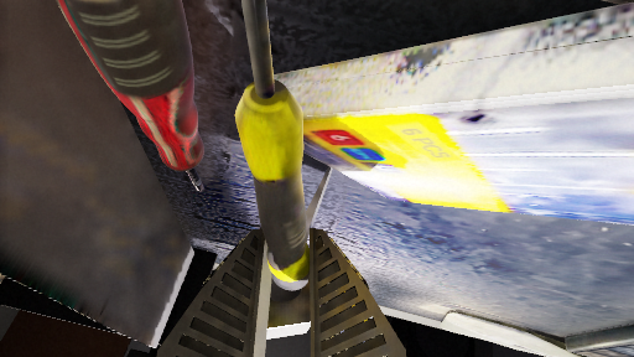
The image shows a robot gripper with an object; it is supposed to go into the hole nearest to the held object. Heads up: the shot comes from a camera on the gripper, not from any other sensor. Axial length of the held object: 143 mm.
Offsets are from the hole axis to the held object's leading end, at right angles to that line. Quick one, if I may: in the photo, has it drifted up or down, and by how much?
Up, 2 mm
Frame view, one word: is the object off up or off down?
up
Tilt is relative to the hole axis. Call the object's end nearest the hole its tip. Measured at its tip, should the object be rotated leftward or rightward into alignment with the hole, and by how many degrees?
Leftward, 5°
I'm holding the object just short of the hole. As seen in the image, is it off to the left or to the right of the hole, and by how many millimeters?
To the right, 4 mm
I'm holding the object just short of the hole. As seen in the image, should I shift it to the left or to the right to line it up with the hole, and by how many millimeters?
To the left, 4 mm
